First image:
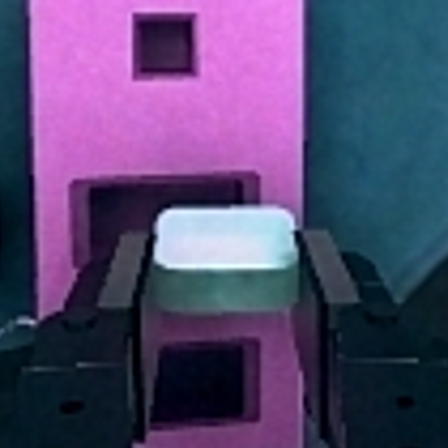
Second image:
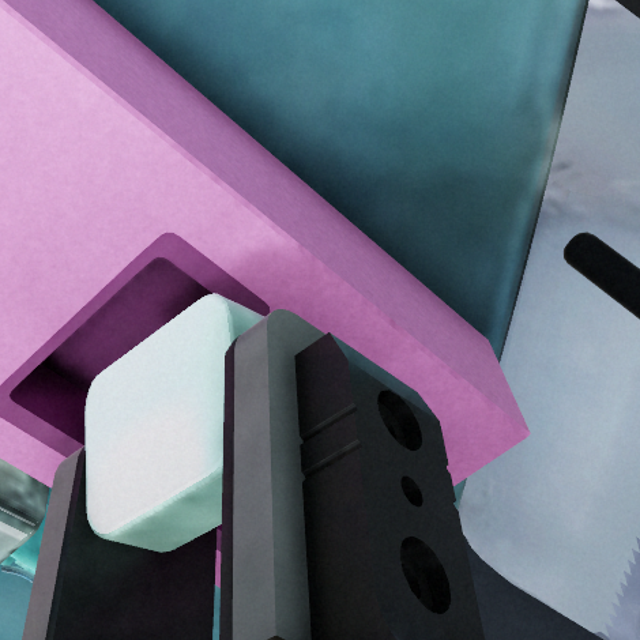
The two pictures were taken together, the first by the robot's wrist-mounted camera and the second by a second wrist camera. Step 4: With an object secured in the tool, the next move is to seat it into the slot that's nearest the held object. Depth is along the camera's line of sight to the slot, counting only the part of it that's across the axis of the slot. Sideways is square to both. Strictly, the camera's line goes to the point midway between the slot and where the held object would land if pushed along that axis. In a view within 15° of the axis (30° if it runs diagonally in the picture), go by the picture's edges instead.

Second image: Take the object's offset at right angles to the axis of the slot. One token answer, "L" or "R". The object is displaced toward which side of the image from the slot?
R

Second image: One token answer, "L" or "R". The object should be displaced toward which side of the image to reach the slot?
L

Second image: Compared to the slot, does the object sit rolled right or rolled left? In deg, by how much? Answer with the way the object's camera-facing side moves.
2.0° left

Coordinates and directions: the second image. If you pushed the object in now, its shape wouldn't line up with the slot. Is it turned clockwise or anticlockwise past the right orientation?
It's turned anticlockwise past it.

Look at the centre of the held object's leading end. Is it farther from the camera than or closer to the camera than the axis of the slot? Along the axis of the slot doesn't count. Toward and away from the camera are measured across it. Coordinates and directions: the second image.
closer

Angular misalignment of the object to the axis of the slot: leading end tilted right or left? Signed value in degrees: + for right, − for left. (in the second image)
-5.0

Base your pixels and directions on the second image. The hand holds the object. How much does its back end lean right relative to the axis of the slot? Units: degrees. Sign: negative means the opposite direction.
5.0

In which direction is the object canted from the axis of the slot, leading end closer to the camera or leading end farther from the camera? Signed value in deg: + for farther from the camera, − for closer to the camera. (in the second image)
-16.5
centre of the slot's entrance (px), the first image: x=167, y=219
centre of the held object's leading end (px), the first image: x=224, y=229
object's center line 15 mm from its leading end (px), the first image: x=225, y=269
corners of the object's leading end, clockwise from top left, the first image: x=159, y=208, x=289, y=206, x=289, y=249, x=161, y=250
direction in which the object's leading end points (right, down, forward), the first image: [0.03, -0.33, 0.94]
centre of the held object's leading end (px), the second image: x=176, y=350
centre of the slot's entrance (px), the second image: x=122, y=358
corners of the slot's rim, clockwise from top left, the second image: x=4, y=396, x=158, y=252, x=246, y=318, x=91, y=450
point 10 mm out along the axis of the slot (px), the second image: x=117, y=409
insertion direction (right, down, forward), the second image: [-0.02, -0.52, 0.86]
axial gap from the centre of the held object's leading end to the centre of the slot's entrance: 7.7 mm
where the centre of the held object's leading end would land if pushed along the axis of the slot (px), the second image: x=177, y=313
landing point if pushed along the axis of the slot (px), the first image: x=218, y=219
